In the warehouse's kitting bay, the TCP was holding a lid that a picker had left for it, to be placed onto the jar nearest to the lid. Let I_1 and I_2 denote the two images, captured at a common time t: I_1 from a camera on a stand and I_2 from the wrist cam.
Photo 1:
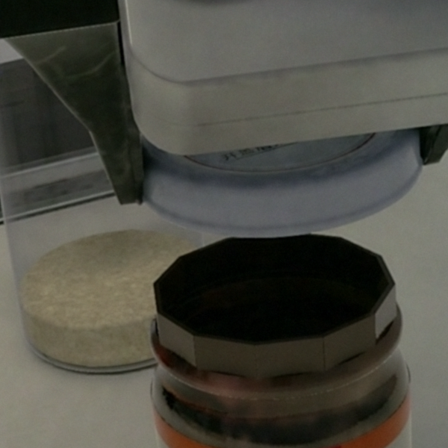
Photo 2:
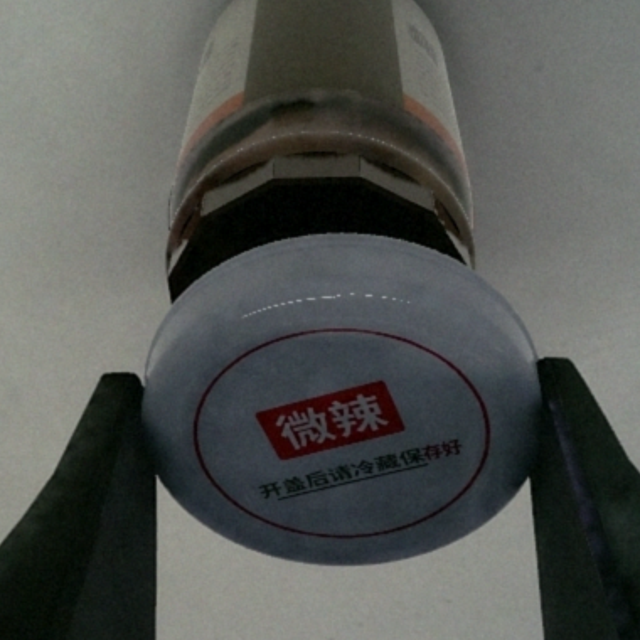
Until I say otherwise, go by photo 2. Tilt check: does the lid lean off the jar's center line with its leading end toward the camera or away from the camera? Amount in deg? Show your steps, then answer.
If it were straight, the lid would be seen about 42° from end-on
It's seen about 43° from end-on
Its back end leans 43 - 42 = 1° away from the camera, so its leading end points toward the camera
So: toward, 1°

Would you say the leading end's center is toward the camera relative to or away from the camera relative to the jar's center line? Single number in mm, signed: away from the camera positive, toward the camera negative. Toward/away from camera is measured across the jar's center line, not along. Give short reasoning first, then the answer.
Photo 2: leading end at (340, 393), jar at (319, 308)
Photo 1: leading end at (277, 172), jar at (271, 283)
Let g be the gap along the axis, d the offset away from photo 2's camera, and s the offset to the right in photo 2
s ≈ 3.4 mm
In photo 2 it looks 13.7 mm out along the axis: 0.6 g + 0.8 d - 0.01 s = 13.7
In photo 1 it looks 24.5 mm out along the axis: 0.88 g - 0.47 d + 0.05 s = 24.5
Solving: g = 26.3 mm, d = -2.5 mm
So: -2.5

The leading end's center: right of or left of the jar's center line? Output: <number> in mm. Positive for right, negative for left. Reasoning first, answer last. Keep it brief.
Leading end at (340, 393), jar at (319, 308)
Gap along the axis ≈ 26.2 mm
Pushed straight on, it lands at (338, 296)
Its miss has a component of 19.0 px right
Scale that way ≈ 5.52 px/mm
Offset = 19.0 / 5.52 = 3.4 mm
So: 3.4

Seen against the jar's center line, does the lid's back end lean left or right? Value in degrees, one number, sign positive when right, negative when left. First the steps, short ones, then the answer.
Leading end at (340, 393)
10 mm back along its center line: (340, 438)
If it were straight, that would be at (341, 437)
The difference has a component of 0.8 px left
At about 6.55 px/mm, that's 0.8 / 6.55 = 0.1 mm
Its back end leans asin(0.1 / 10) = 1° that way, so its leading end points right
So: -1
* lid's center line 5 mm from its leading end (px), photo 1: (276, 152)
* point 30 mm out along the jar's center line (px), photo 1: (262, 163)
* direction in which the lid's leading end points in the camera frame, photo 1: [0.14, 0.86, 0.49]
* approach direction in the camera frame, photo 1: [0.13, 0.87, 0.47]
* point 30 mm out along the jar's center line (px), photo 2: (319, 421)
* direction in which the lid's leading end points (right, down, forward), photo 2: [0.04, -0.63, 0.78]
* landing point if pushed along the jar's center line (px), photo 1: (284, 276)
